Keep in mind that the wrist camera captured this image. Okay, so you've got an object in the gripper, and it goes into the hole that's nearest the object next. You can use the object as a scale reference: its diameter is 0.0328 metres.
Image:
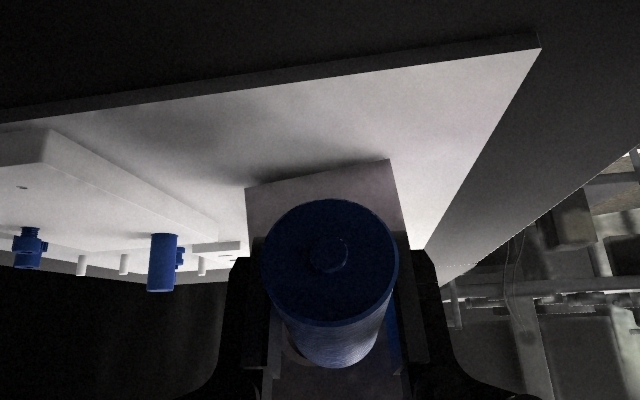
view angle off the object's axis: 14°
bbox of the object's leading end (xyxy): [290, 278, 378, 368]
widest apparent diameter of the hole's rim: 82 px
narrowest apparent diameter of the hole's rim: 76 px

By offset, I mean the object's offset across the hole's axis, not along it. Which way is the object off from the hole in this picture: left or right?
right

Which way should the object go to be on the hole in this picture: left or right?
left
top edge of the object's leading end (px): [334, 278]
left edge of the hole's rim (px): [274, 323]
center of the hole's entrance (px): [311, 323]

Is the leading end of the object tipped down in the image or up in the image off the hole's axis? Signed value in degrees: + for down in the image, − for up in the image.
15

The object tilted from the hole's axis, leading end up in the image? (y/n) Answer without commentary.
no

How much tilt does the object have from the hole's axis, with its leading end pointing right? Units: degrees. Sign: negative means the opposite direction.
-6

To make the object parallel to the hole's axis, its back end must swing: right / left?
left

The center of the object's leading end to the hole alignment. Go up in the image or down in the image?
down

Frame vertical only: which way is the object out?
Toward the top
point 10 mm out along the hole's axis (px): [307, 324]
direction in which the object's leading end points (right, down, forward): [0.05, 0.54, 0.84]
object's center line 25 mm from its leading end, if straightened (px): [323, 321]
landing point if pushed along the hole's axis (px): [340, 320]
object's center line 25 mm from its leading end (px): [332, 300]
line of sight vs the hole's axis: 11°
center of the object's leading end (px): [334, 320]
